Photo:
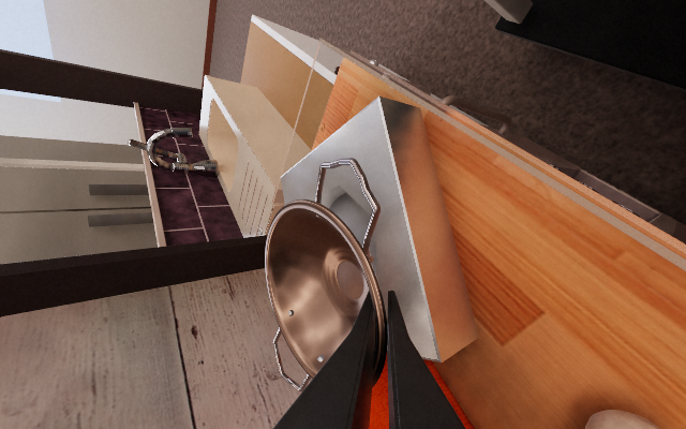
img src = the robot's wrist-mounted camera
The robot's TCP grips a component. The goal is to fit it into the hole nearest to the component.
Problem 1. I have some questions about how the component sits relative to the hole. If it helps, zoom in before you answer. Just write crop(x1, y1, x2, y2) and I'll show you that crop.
crop(150, 9, 570, 429)
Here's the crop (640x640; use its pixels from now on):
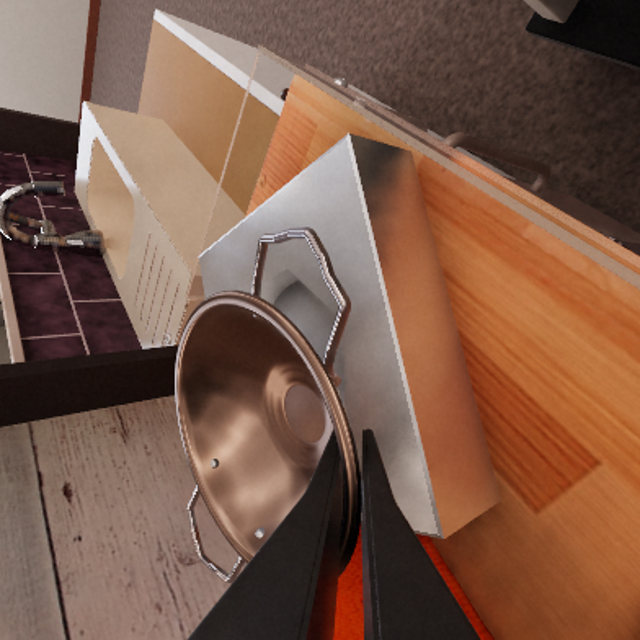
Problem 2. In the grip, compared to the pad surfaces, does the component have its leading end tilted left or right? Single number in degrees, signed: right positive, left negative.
39
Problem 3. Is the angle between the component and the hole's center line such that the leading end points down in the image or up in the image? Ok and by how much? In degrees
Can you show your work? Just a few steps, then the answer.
Leading end at (306,413)
30 mm back along its center line: (241,438)
If it were straight, that would be at (239,430)
The difference has a component of 8.4 px down in the image
At about 3.0 px/mm, that's 8.4 / 3.0 = 2.8 mm
Its tail end leans asin(2.8 / 30) = 5° that way, so its leading end points up in the image
Answer: 5° up
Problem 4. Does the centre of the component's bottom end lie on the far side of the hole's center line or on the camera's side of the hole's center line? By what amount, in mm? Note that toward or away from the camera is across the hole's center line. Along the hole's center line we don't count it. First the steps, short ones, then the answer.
Leading end at (306,413), hole at (280,369)
Gap along the axis ≈ 15.1 mm
Pushed straight in, it lands at (334,405)
Its miss has a component of 45.2 px towards the camera
Scale that way ≈ 1.41 px/mm
Offset = 45.2 / 1.41 = 32.1 mm
Answer: 32.1 mm to the camera's side
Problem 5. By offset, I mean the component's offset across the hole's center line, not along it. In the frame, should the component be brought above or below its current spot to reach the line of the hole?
Above
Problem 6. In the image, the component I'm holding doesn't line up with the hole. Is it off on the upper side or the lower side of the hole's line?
lower
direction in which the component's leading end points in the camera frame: [0.76, -0.15, 0.64]
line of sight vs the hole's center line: 54°
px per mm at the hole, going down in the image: 2.1
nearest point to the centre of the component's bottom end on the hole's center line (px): (253,373)
